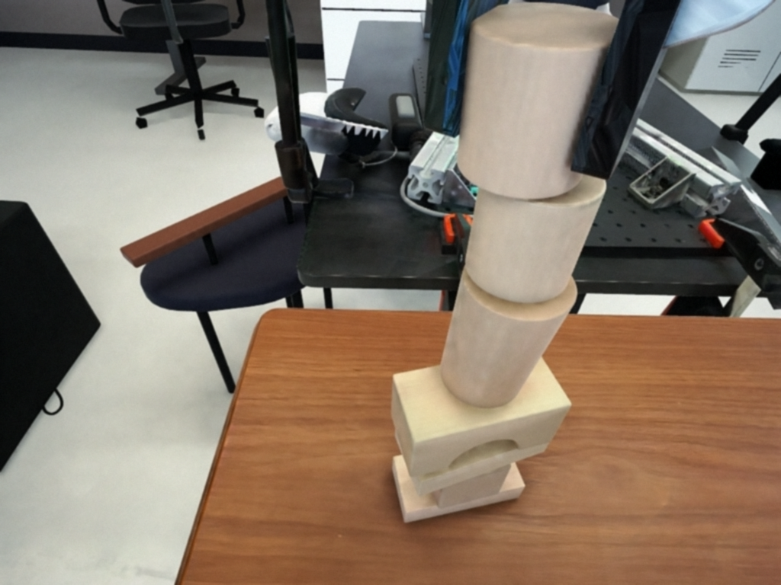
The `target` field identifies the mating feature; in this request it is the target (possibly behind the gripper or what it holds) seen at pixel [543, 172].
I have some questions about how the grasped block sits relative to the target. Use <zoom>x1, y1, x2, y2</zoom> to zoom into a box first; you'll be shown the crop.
<zoom>340, 0, 650, 310</zoom>
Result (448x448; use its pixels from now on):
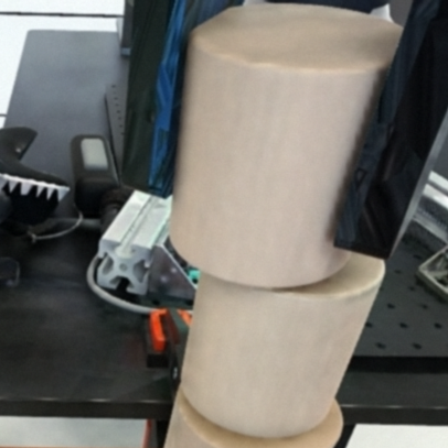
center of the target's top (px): [293, 249]
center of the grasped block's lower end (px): [257, 239]
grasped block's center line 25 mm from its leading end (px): [295, 71]
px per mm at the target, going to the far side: 2.8
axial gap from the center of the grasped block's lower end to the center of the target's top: 1.5 mm
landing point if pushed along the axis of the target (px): [255, 247]
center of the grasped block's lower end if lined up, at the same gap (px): [296, 240]

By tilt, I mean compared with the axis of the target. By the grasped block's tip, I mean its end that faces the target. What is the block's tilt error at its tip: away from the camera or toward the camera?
The tip is off by 3° away from the camera.

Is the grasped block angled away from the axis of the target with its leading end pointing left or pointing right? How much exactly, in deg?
right, 1 deg
